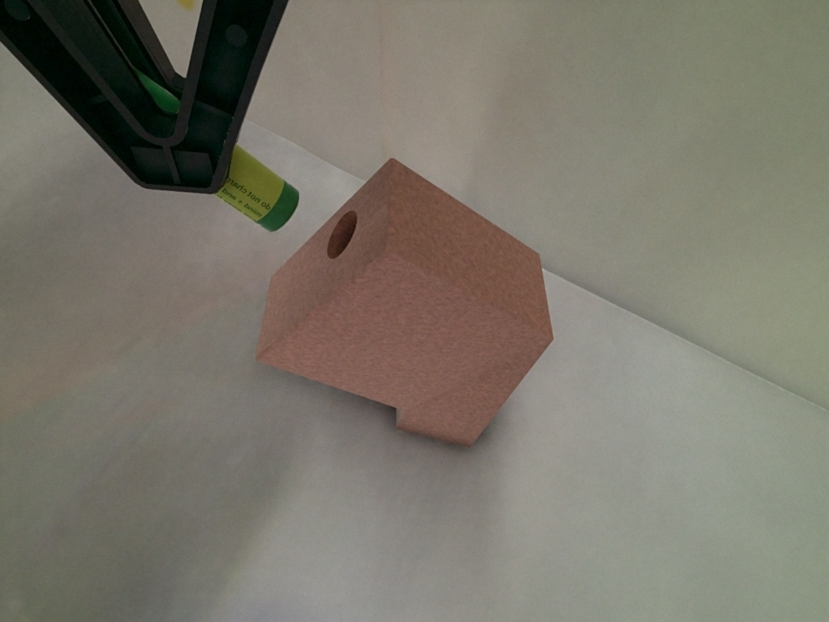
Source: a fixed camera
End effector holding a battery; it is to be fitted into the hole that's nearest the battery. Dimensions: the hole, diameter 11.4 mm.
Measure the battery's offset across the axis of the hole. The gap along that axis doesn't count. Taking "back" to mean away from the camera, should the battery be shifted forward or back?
forward
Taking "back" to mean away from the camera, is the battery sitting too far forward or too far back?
too far back
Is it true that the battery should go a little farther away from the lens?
No
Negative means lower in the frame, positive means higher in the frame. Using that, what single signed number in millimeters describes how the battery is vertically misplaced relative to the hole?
-1 mm
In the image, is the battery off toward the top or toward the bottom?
Bottom
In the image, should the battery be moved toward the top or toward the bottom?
Top
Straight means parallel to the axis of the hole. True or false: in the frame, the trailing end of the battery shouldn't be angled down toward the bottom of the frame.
False
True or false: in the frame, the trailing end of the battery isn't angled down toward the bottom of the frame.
True
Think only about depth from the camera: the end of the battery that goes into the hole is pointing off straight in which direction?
Away from the camera
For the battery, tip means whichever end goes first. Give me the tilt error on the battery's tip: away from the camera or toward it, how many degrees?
Away from the camera, 6.1°
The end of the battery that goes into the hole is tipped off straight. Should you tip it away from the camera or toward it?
toward
